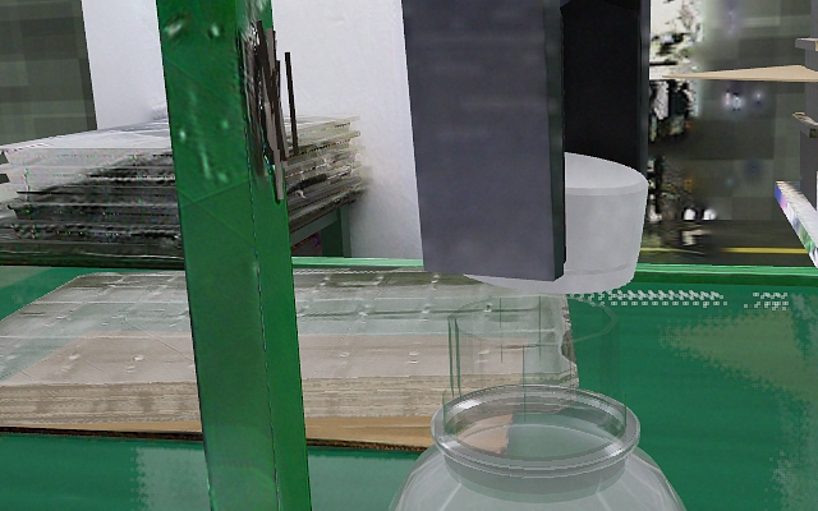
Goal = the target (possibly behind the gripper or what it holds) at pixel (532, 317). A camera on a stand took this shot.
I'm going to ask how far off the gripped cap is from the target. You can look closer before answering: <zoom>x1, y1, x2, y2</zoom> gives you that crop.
<zoom>420, 120, 710, 410</zoom>
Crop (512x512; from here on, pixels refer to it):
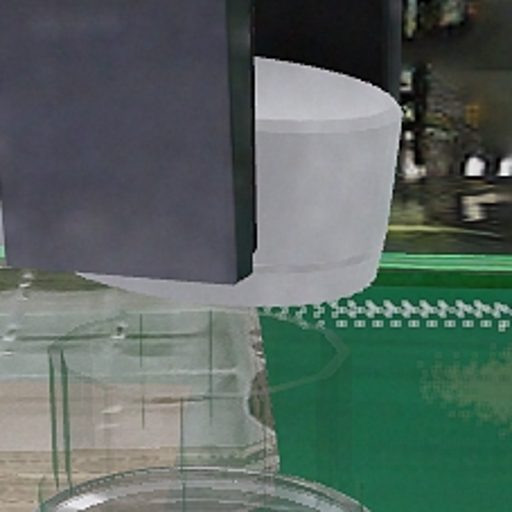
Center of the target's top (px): (197, 349)
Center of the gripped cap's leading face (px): (197, 247)
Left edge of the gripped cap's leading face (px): (23, 228)
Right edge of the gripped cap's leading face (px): (376, 267)
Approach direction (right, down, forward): [0.05, 0.97, 0.23]
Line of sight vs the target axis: 72°
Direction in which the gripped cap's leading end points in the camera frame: [-0.08, 0.95, 0.29]
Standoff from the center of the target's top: 11.4 mm
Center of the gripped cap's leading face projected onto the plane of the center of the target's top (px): (199, 348)
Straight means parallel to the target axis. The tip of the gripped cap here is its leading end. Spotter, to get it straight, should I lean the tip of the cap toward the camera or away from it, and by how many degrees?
Toward the camera, 3°
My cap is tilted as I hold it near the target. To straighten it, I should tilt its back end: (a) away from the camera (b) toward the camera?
a
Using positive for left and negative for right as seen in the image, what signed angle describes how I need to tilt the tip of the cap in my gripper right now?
-8°
